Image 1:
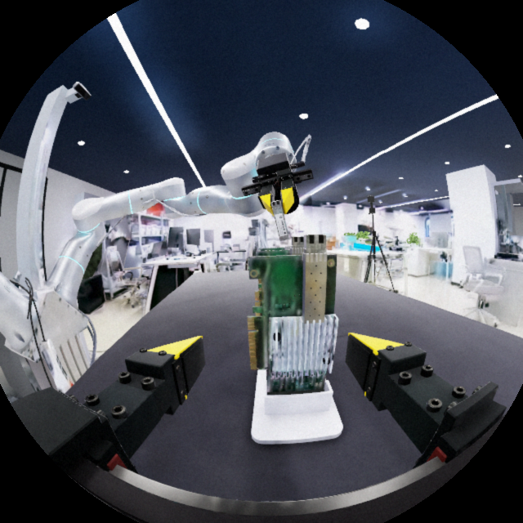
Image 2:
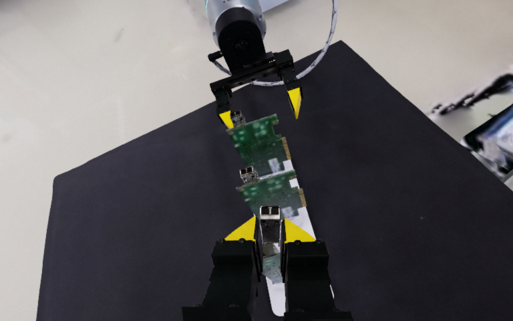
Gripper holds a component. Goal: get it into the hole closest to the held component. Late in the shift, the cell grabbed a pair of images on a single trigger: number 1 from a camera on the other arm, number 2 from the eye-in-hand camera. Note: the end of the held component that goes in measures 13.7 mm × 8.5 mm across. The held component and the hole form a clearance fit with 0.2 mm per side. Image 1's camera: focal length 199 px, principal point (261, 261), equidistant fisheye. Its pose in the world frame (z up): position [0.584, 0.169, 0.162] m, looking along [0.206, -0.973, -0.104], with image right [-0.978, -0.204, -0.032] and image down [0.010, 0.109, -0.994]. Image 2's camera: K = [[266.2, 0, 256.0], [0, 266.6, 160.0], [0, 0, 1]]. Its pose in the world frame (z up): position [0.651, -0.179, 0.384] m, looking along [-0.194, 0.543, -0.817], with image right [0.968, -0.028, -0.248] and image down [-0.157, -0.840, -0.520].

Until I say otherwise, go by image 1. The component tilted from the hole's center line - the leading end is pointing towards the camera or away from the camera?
Away
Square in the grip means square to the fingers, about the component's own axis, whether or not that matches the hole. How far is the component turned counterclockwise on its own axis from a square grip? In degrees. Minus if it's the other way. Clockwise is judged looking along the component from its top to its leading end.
0
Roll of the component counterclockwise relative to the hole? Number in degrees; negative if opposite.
-12
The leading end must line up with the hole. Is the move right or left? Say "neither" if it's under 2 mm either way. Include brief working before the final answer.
Leading end at (285, 239), hole at (290, 246)
Gap along the axis ≈ 9.1 mm
Pushed straight in, it lands at (285, 246)
Its miss has a component of 5.3 px left
Scale that way ≈ 0.69 px/mm
Offset = 5.3 / 0.69 = 7.7 mm
Answer: Right
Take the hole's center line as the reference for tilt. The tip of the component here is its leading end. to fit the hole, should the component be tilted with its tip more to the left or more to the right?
left
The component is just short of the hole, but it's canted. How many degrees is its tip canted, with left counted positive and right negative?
-11°
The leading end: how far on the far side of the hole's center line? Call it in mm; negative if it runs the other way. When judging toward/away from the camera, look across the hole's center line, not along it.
-2.5
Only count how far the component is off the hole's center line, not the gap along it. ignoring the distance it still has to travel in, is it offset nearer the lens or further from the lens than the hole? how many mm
nearer the lens, 2.5 mm
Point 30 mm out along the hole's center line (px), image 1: (289, 225)
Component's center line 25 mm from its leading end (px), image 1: (281, 222)
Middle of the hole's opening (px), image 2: (265, 249)
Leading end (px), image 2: (271, 242)
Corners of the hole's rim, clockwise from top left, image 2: (256, 246), (271, 241), (274, 252), (258, 257)
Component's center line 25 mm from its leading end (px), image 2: (270, 230)
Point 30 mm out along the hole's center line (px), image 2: (256, 239)
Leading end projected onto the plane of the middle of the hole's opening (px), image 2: (273, 245)
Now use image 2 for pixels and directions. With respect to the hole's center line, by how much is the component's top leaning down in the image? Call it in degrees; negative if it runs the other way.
-5
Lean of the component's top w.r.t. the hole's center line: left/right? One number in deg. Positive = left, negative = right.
-11
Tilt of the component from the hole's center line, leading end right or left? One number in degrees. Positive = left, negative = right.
11
